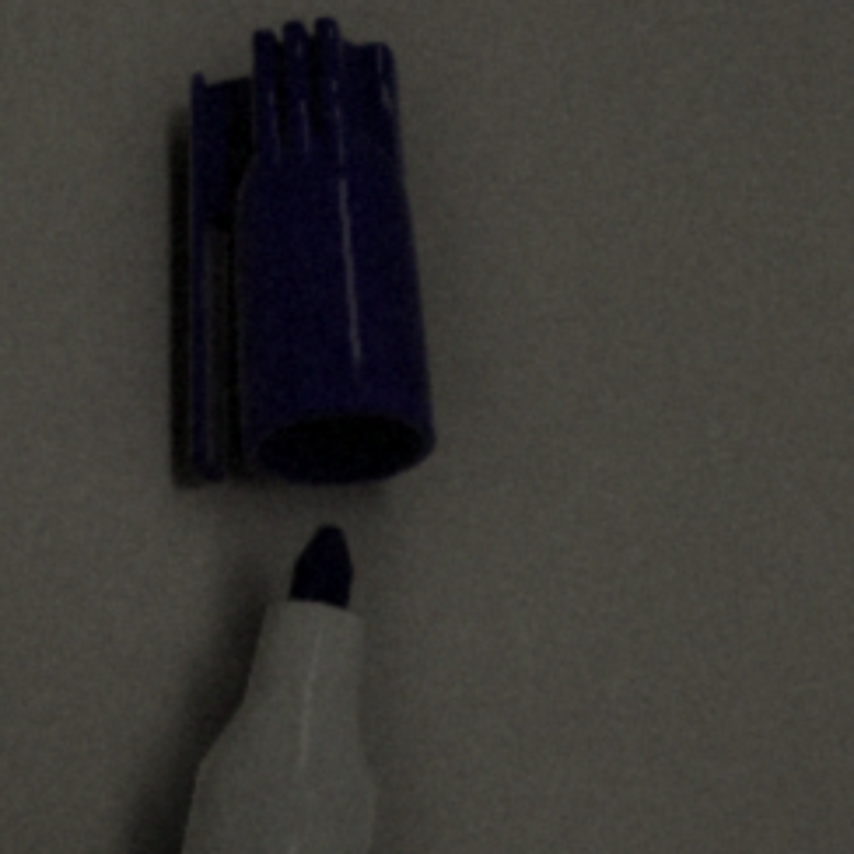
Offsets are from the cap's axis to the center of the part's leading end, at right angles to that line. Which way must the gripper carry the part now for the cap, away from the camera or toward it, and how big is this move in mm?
Away from the camera, 5.7 mm.
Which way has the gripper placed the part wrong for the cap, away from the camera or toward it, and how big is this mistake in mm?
Toward the camera, 5.7 mm.
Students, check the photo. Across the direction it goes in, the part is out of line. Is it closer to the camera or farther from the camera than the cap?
Closer
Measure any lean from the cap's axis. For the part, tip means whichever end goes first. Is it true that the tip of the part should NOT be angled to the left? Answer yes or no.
no
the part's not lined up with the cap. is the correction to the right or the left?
to the right
